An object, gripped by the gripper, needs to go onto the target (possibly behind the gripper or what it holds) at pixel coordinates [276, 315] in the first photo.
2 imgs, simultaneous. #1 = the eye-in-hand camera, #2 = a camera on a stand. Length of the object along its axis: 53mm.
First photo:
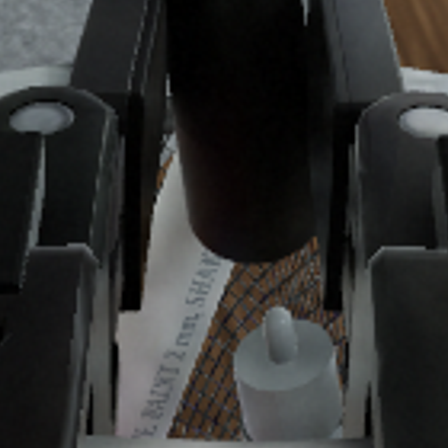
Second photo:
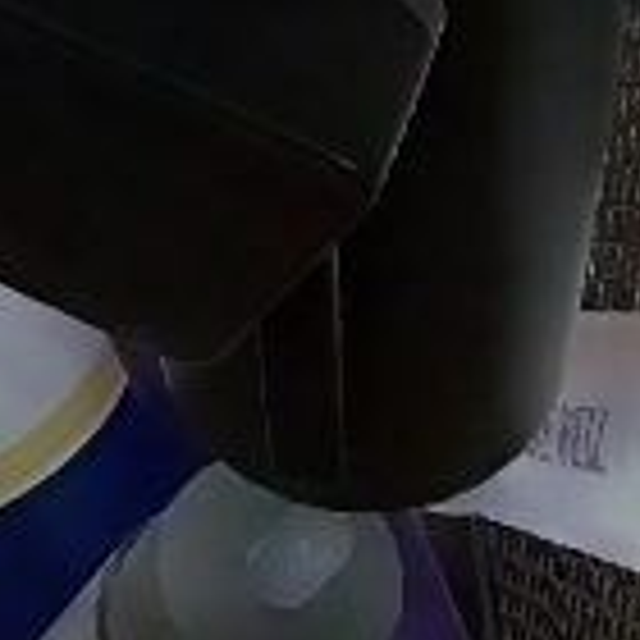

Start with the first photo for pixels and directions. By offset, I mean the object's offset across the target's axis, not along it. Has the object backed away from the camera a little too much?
Yes

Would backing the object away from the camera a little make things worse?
Yes

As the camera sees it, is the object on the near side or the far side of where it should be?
the far side
